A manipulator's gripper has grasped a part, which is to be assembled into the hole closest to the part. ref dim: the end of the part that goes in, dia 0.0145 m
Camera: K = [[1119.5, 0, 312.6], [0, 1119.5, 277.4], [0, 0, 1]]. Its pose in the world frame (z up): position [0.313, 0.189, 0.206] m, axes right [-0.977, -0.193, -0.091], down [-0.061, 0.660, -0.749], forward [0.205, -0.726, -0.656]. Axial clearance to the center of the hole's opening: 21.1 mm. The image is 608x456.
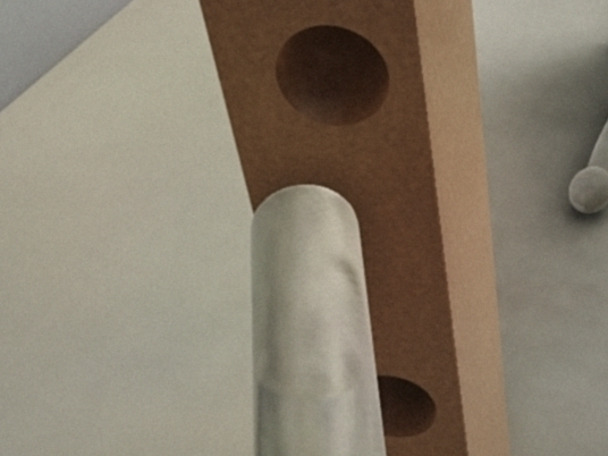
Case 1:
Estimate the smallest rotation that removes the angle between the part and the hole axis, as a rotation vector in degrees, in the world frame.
[3, 0, -15]
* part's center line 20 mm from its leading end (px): (310, 324)
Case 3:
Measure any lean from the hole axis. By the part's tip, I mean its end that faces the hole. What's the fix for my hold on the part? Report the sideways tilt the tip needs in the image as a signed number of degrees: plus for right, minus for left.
15°
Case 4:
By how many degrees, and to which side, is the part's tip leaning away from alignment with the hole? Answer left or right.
15 degrees, left
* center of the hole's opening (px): (332, 77)
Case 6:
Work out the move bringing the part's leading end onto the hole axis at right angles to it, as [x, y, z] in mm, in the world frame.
[-0.3, 0.0, 9.1]
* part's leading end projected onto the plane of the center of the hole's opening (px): (335, 130)
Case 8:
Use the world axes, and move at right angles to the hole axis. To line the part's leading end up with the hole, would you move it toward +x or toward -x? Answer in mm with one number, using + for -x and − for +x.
0
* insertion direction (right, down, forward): [0.22, -0.66, 0.72]
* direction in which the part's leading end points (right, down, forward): [-0.05, -0.69, 0.72]
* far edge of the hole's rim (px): (315, 121)
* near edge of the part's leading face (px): (317, 179)
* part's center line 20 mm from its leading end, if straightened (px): (267, 319)
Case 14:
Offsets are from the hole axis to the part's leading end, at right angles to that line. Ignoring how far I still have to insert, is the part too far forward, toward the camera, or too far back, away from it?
It's too far back.
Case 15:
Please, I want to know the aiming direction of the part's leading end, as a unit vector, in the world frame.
[0.24, -0.97, 0.05]
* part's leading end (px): (303, 218)
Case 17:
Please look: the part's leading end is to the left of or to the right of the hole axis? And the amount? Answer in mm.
3 mm right
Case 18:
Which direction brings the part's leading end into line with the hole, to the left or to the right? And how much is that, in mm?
3 mm left
